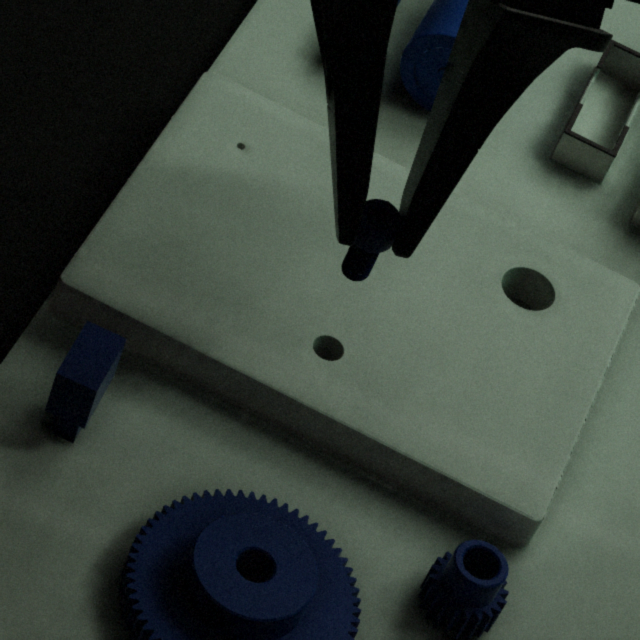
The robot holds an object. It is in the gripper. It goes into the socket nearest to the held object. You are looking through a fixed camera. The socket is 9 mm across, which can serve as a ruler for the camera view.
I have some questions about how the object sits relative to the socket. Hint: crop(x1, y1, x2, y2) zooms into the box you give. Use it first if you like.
crop(180, 150, 440, 410)
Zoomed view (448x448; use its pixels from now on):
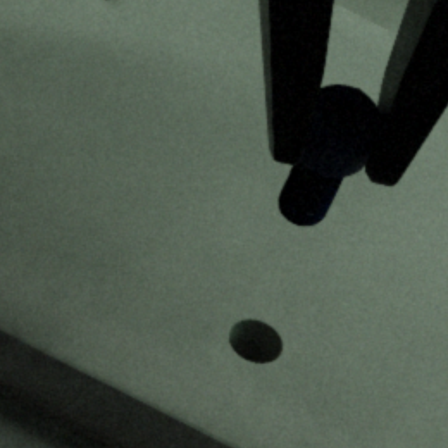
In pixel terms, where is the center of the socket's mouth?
(255, 340)
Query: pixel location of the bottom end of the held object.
(302, 206)
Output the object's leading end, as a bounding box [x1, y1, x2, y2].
[277, 184, 326, 228]
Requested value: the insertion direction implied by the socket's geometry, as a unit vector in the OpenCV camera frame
[-0.27, 0.63, 0.72]
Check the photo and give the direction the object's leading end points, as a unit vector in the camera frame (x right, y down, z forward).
[-0.21, 0.46, 0.86]
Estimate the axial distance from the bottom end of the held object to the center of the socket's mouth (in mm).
35
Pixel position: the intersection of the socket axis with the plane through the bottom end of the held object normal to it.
(316, 202)
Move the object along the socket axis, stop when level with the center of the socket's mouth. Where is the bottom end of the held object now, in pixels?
(241, 344)
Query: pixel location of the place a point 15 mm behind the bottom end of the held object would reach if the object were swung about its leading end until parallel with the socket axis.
(329, 143)
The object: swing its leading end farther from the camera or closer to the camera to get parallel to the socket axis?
Closer
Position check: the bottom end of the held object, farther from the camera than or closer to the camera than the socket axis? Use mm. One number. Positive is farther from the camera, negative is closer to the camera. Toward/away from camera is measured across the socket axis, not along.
-2
